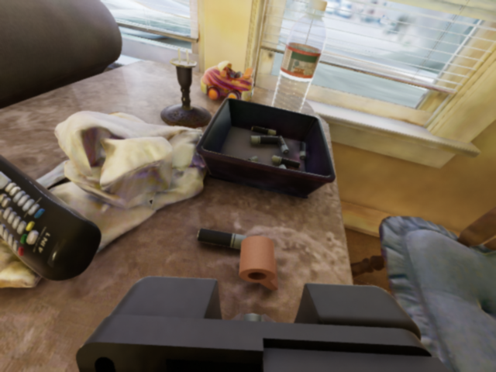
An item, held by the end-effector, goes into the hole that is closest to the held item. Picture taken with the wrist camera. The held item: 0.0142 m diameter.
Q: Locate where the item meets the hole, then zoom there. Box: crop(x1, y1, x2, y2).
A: crop(210, 250, 310, 350)
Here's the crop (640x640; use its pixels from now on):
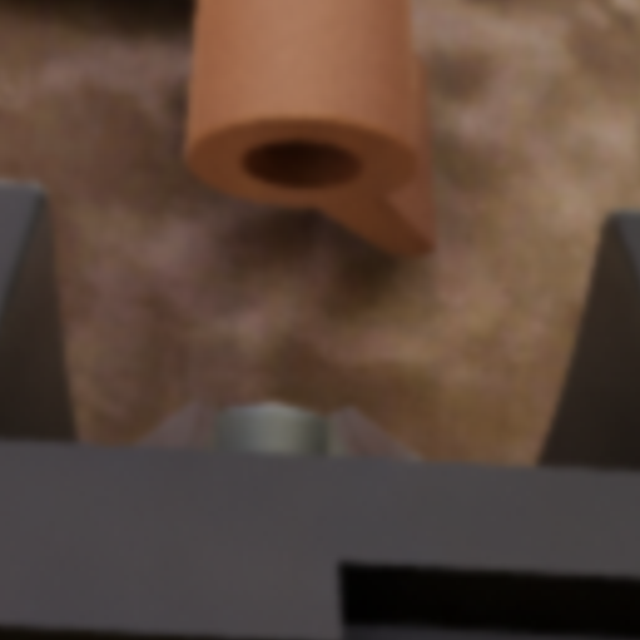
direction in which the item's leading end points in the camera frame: [0.06, -0.71, 0.70]
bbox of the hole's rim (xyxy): [240, 140, 363, 188]
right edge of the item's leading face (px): (334, 412)
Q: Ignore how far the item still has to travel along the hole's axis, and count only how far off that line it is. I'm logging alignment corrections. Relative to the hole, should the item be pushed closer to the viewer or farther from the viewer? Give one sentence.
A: It should be pushed closer to the viewer.
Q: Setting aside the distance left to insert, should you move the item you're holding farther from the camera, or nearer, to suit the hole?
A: Nearer
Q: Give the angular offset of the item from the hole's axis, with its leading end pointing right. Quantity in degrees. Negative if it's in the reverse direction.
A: 0.6
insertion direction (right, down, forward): [0.05, -0.71, 0.71]
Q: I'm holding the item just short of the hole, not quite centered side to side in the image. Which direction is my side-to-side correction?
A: Rightward.
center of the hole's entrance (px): (301, 165)
